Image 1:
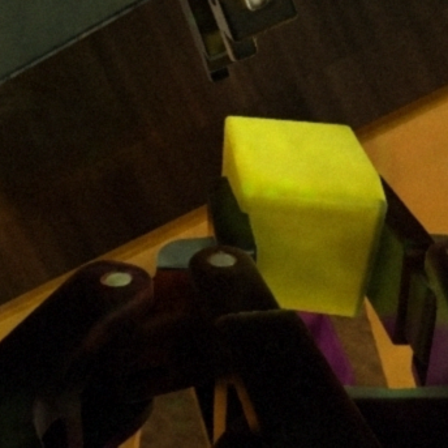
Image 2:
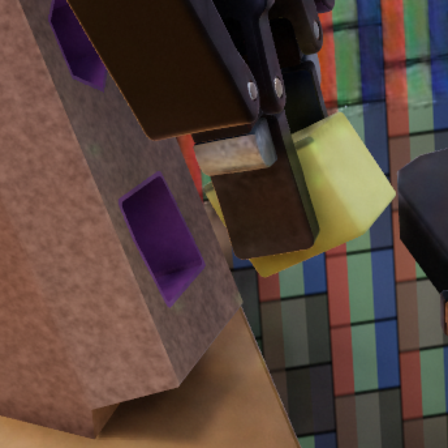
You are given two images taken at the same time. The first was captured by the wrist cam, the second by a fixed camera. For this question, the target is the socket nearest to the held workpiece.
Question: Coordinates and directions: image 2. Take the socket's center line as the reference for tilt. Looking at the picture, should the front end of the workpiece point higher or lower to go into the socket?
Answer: higher
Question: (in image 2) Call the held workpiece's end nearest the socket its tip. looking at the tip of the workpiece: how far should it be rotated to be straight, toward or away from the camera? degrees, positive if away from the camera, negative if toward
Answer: -3.4°
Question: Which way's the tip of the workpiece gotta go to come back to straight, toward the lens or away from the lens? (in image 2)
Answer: Toward
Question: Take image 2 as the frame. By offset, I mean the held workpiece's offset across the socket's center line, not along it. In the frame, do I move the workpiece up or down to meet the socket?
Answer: up
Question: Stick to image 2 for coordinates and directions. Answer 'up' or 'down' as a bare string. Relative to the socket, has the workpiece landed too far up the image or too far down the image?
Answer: down
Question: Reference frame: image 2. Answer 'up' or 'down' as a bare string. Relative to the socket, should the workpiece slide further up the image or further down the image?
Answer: up
